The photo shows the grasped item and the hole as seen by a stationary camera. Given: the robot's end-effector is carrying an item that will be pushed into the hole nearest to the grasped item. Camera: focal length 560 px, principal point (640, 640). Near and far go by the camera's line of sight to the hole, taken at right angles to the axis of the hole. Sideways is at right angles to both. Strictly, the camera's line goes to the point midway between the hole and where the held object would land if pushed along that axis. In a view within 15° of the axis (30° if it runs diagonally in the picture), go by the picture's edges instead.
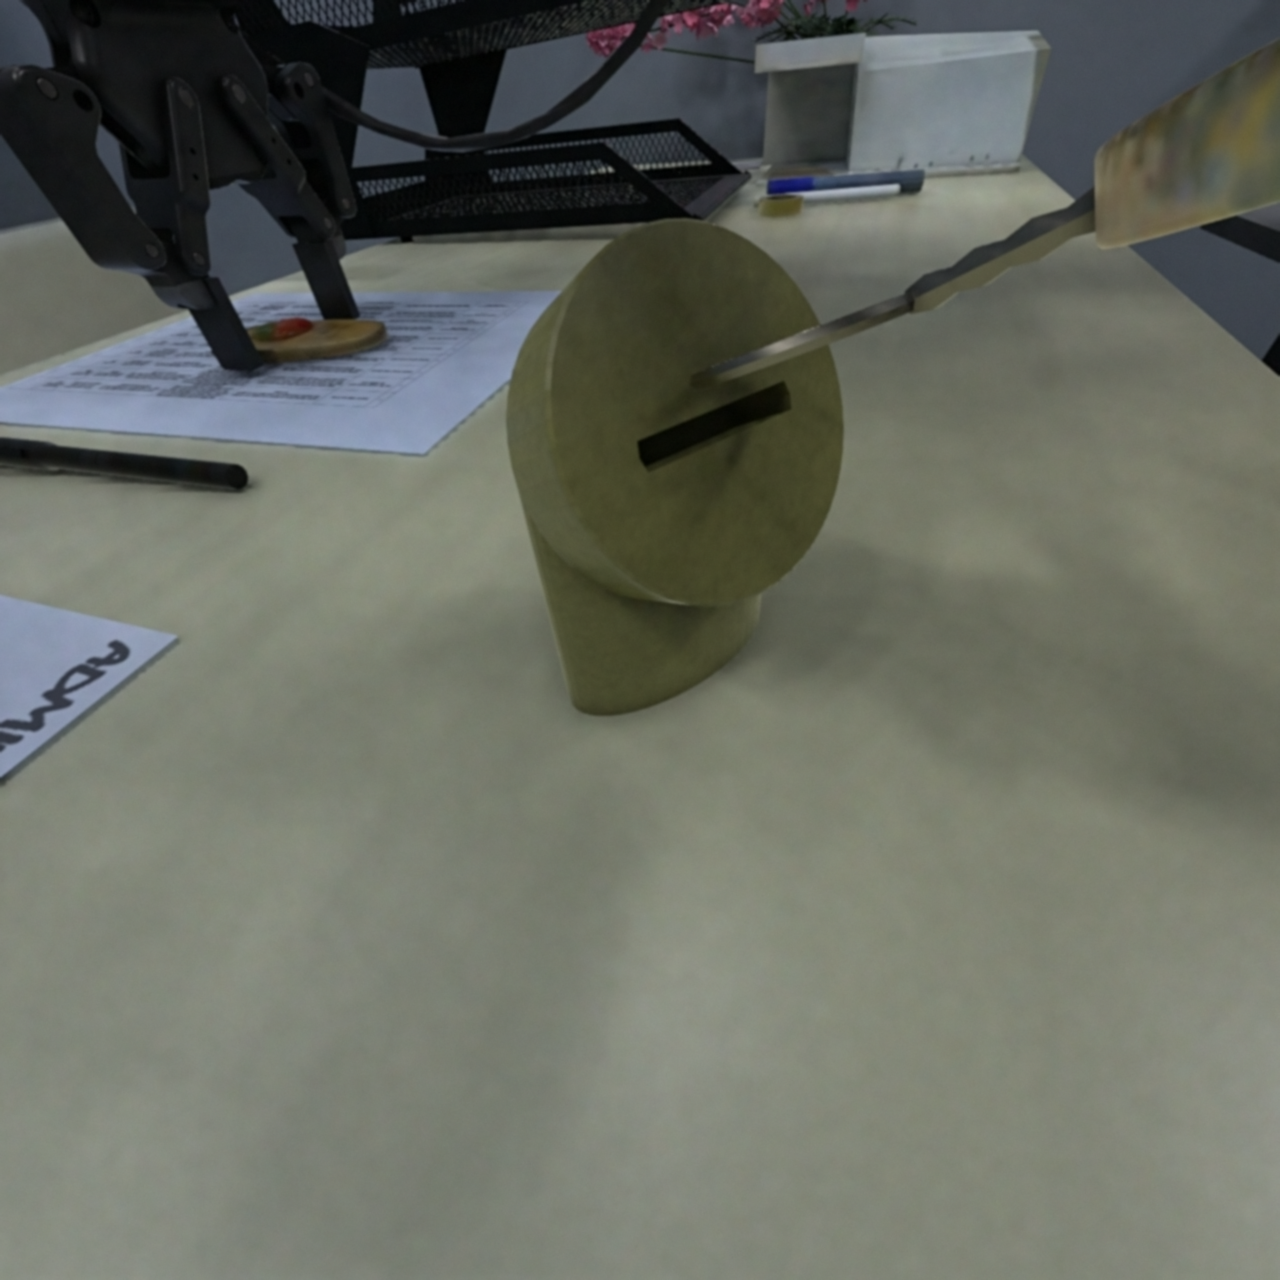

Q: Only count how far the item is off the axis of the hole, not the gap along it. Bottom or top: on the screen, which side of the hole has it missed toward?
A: top

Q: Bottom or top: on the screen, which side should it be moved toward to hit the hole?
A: bottom

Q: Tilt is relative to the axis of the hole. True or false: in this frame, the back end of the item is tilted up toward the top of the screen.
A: False

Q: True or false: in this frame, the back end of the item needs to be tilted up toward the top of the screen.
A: True

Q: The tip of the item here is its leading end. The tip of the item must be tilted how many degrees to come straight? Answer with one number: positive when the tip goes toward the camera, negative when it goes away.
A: +2.1°
